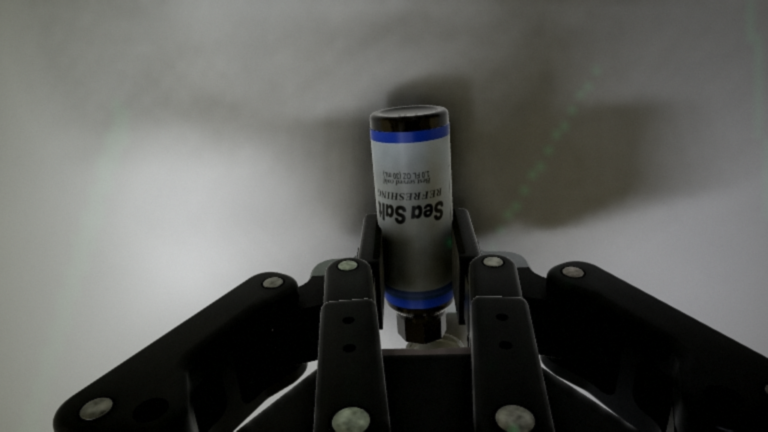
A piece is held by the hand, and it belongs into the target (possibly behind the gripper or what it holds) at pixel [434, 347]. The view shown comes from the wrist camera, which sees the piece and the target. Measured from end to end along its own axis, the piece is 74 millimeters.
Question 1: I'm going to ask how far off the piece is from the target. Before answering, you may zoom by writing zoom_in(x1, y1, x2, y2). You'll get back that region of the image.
zoom_in(250, 140, 500, 390)
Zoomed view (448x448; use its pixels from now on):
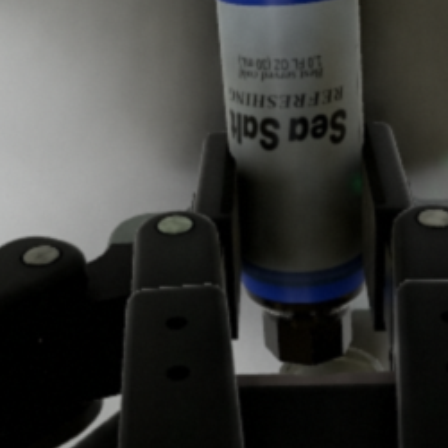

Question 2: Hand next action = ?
Shift the piece 4.0 mm to the right and 1.9 mm further from the camera. Then guide it straight in.
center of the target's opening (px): [330, 372]
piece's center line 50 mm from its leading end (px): [292, 89]
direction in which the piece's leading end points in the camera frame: [0.08, 0.94, 0.33]
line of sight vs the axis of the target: 57 degrees
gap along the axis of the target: 8.2 mm
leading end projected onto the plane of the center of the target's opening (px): [310, 379]
